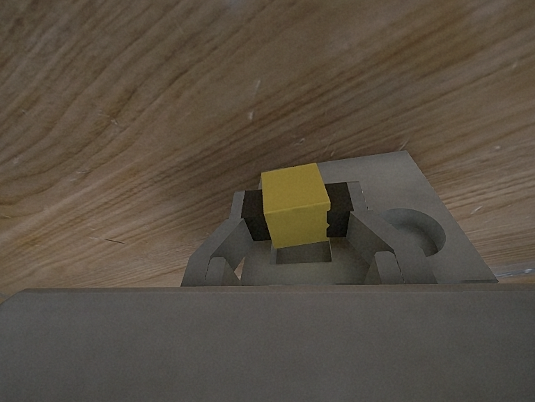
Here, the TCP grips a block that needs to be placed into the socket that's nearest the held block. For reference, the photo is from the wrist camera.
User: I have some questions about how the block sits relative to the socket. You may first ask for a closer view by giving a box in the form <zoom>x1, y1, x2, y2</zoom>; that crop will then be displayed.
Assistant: <zoom>210, 140, 370, 300</zoom>
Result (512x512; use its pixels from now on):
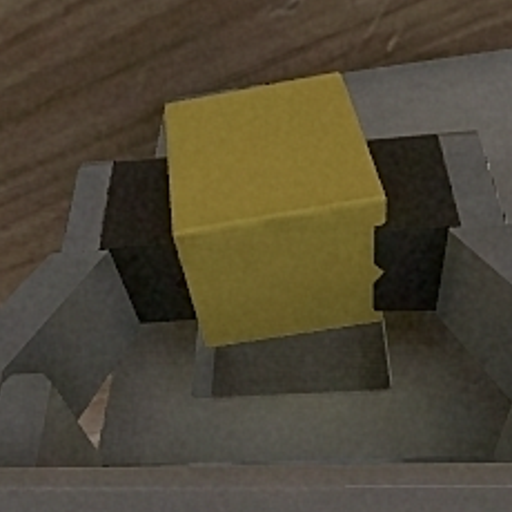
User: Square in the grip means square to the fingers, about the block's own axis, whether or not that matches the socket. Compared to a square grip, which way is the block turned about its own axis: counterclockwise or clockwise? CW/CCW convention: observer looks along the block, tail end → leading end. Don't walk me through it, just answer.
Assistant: counterclockwise
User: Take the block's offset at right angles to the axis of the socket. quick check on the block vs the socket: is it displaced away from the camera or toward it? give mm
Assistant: away from the camera, 1.8 mm
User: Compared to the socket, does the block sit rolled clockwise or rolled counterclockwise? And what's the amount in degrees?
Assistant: 8 degrees counterclockwise
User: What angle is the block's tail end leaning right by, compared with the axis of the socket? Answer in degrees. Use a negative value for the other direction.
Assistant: +3
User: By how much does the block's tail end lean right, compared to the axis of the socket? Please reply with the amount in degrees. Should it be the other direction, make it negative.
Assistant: +3
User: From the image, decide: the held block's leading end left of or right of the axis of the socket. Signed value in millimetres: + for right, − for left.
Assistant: +0.4
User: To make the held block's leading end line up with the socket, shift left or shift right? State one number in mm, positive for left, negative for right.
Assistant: +0.4
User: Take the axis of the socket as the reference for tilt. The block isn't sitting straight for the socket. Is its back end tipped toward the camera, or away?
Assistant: Toward
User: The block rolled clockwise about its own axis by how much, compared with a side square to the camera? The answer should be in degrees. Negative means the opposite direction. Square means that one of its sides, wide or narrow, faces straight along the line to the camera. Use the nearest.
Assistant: -3
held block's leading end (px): [280, 266]
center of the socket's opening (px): [287, 313]
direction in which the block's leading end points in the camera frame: [0.18, 0.68, 0.71]
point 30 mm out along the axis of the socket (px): [255, 168]
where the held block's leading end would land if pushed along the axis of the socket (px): [288, 303]
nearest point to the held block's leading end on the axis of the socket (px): [279, 275]
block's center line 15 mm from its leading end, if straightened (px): [264, 192]
